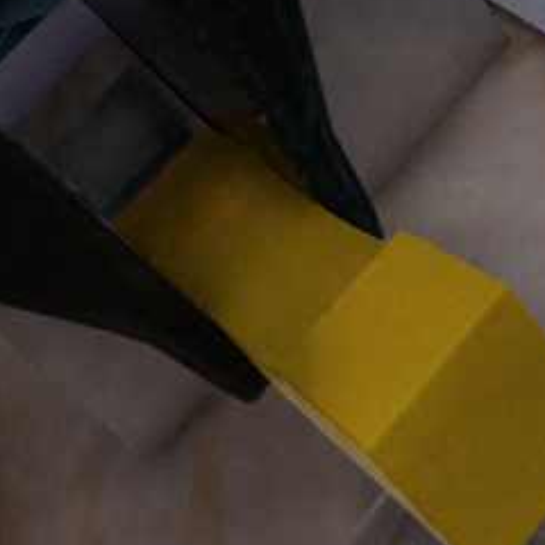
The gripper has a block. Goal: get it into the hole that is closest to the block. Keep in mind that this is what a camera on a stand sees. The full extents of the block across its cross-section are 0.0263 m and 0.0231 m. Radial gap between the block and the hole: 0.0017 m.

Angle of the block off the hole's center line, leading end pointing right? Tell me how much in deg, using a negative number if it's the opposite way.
0.9
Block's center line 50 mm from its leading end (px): (362, 338)
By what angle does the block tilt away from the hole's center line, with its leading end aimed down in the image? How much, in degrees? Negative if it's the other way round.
1.4
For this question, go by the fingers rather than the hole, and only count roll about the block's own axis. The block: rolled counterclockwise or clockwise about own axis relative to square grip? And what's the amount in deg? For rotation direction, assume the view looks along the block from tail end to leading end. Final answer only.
Clockwise, 1.2°
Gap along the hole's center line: 24.0 mm
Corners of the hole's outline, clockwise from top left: (139, 54), (229, 153), (140, 251), (41, 154)
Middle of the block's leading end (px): (202, 222)
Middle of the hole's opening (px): (139, 154)
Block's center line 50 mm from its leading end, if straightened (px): (367, 345)
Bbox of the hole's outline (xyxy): [41, 54, 229, 251]
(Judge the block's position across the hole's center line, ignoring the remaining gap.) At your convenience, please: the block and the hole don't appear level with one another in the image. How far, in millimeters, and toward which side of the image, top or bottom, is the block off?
Toward the bottom, 6.0 mm
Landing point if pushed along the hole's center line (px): (149, 182)
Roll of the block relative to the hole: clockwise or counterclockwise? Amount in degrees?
Clockwise, 1.6°
